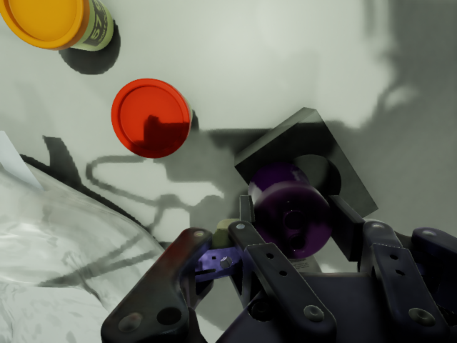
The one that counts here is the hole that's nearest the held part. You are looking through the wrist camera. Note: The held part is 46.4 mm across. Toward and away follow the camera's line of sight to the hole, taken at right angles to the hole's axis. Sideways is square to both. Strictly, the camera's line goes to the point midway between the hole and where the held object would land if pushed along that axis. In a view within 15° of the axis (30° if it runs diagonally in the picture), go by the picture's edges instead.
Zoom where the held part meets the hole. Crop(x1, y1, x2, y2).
crop(180, 80, 380, 280)
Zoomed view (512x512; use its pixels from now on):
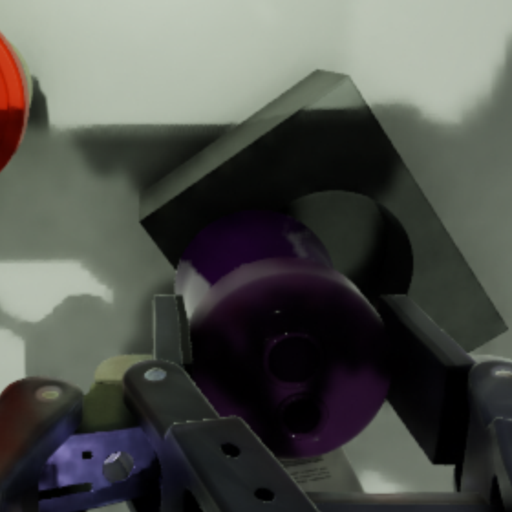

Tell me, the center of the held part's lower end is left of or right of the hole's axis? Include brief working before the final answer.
Leading end at (253, 284), hole at (328, 272)
Gap along the axis ≈ 1.5 mm
Pushed straight in, it lands at (252, 282)
Its miss has a component of 70.5 px left
Scale that way ≈ 3.42 px/mm
Offset = 70.5 / 3.42 = 20.6 mm
So: Left

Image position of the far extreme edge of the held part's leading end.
(291, 345)

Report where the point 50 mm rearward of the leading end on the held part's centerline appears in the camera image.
(287, 363)

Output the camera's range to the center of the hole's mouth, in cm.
20.8 cm

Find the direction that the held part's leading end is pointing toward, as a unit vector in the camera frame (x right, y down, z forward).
[0.03, -0.28, 0.96]

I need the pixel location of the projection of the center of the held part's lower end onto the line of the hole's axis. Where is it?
(329, 274)
